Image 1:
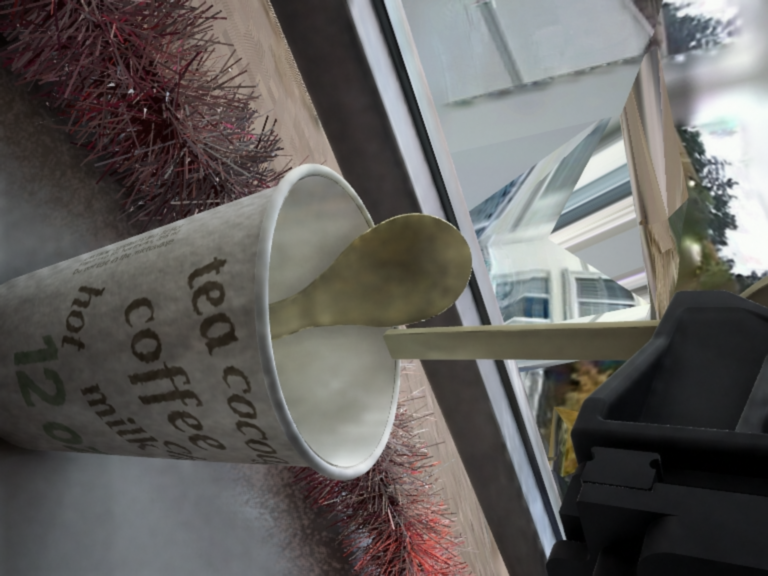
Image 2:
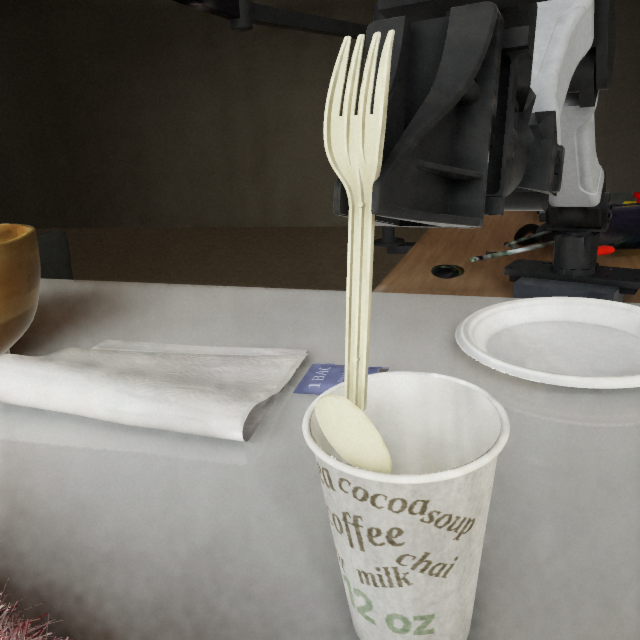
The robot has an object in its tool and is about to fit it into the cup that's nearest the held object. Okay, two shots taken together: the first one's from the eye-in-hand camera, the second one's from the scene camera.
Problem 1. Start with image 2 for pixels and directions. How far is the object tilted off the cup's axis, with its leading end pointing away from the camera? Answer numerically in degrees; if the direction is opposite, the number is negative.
-9.4
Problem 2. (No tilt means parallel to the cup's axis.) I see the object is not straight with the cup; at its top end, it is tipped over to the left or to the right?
It is tipped to the right.
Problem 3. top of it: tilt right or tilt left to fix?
left
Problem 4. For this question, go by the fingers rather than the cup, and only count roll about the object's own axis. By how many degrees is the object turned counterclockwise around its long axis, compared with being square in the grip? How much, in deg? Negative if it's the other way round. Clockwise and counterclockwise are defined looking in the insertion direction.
+1.0
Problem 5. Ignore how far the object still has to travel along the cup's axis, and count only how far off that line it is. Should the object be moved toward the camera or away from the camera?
away from the camera
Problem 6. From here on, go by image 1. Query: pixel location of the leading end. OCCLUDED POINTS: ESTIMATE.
[389, 344]
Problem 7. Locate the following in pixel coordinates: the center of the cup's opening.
[342, 317]
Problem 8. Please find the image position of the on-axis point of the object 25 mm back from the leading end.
[464, 342]
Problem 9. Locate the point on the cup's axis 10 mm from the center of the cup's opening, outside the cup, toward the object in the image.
[375, 312]
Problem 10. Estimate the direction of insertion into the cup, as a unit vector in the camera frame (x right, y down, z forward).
[-0.92, 0.15, 0.36]
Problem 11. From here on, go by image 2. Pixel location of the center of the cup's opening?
[404, 415]
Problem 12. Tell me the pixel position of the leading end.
[354, 409]
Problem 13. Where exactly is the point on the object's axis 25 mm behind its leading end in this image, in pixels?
[356, 352]
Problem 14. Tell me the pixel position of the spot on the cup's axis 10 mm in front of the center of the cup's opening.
[404, 394]
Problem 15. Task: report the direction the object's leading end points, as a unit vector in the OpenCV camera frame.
[-0.02, 0.98, 0.20]
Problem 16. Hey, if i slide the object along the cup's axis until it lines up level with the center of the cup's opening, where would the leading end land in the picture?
[355, 420]
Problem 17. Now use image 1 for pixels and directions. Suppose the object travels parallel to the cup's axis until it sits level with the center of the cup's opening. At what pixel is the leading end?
[372, 346]
